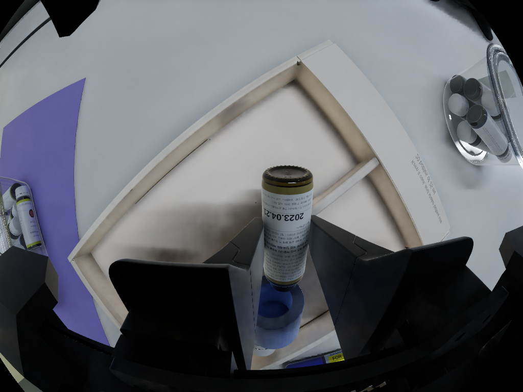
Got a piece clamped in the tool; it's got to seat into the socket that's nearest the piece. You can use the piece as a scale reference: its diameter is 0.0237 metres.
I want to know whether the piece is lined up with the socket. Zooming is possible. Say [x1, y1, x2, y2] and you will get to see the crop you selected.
[150, 90, 410, 350]
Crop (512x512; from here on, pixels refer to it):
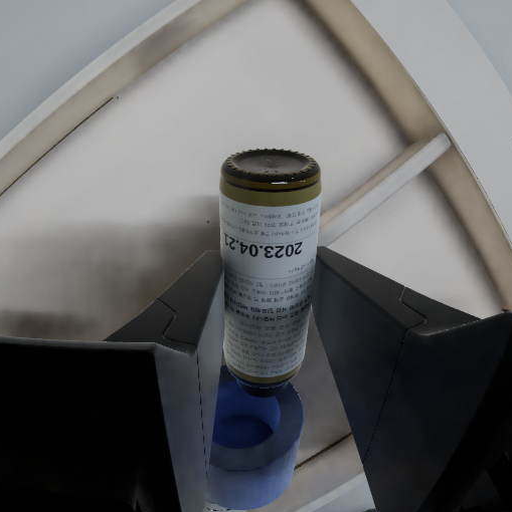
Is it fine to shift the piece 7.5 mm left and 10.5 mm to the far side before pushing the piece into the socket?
Not yet. That move goes the wrong way. Swing the piece's rear end 2° left and 9° to the near side, pivoting on its leading end. Shift the piece 7.5 mm left and 10.5 mm to the near side. Then guide it straight in.
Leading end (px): [262, 378]
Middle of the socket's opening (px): [239, 412]
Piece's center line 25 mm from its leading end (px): [265, 317]
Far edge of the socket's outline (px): [239, 380]
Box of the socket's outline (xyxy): [198, 380, 279, 448]
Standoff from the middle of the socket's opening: 3.3 mm
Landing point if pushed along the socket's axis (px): [262, 383]
